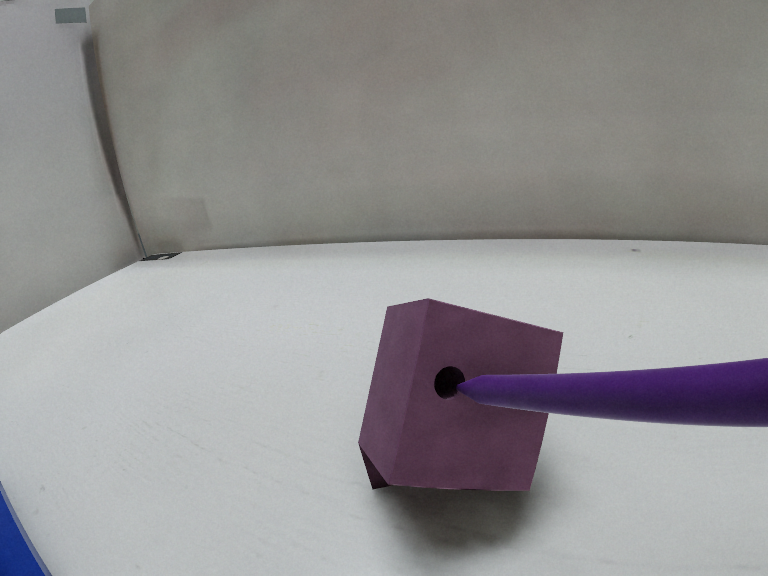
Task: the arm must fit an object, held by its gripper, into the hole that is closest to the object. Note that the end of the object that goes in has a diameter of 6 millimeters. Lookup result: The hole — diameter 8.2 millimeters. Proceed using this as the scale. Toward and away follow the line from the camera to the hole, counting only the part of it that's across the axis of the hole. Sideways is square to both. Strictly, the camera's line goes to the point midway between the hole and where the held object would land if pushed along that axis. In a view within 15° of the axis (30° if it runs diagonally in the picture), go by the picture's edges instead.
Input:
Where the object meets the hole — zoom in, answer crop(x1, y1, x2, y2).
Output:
crop(400, 320, 530, 450)
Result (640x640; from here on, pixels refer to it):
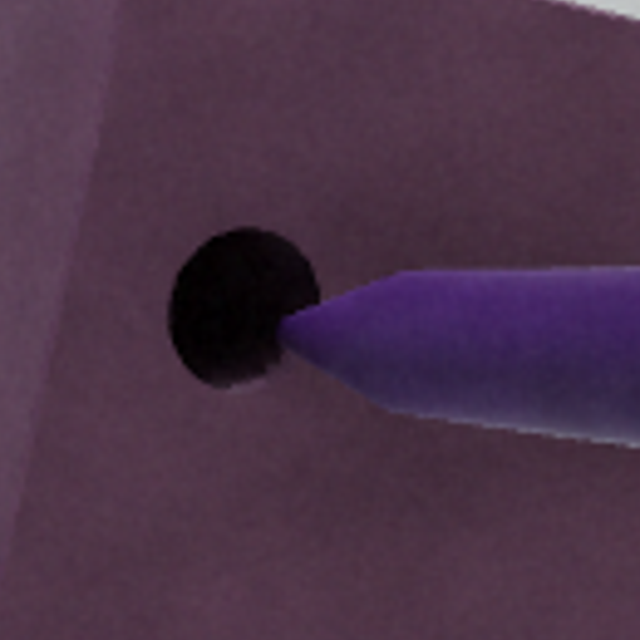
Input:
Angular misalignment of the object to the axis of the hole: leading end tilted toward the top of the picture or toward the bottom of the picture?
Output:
Down
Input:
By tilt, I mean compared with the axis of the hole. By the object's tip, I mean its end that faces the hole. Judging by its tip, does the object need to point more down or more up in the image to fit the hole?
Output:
up
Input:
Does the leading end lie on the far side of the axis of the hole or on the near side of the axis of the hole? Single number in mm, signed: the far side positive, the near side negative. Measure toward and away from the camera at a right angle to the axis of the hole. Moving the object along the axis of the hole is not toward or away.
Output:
0.5
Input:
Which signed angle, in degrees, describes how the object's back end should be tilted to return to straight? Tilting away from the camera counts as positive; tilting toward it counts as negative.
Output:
+4°
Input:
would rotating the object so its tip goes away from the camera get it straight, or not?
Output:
no
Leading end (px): (290, 332)
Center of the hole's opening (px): (245, 310)
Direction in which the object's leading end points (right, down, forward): [-0.21, 0.20, 0.96]
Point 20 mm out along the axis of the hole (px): (448, 371)
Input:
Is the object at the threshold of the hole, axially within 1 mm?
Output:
No
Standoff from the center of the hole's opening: 4.4 mm
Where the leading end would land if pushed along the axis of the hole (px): (252, 320)
